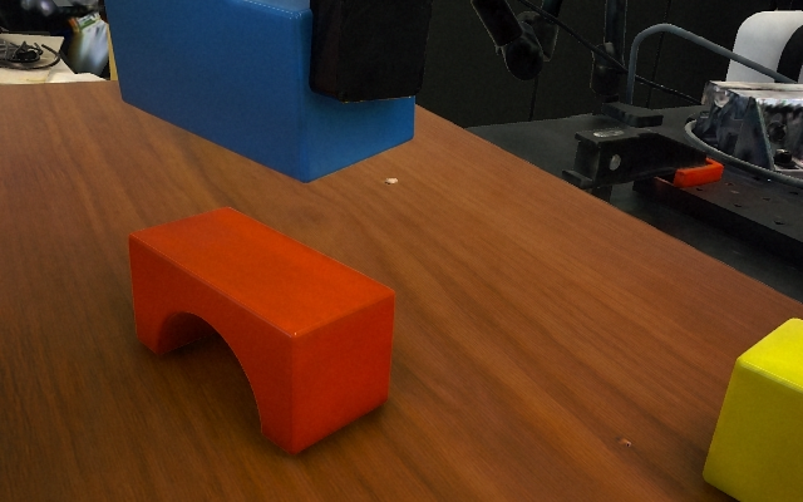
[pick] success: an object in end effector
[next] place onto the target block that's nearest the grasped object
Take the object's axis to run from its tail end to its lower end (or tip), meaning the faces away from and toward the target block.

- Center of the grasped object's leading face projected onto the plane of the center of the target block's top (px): (259, 267)
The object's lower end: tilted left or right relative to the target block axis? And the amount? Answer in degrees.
Right, 5 deg
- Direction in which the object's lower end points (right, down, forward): [0.00, 0.86, 0.51]
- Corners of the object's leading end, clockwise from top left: (119, 103), (228, 72), (418, 140), (305, 187)
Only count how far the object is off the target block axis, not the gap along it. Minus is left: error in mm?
1 mm
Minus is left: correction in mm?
-1 mm
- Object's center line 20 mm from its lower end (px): (250, 20)
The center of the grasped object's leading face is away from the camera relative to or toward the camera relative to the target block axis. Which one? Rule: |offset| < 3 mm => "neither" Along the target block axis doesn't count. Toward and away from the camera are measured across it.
Toward
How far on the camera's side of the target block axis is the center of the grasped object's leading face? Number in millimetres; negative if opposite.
+4
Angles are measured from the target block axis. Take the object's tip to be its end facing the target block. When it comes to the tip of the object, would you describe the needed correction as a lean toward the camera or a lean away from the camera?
Toward
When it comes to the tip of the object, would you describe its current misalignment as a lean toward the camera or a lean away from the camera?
Away
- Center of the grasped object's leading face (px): (260, 120)
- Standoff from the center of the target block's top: 33 mm
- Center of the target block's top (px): (256, 259)
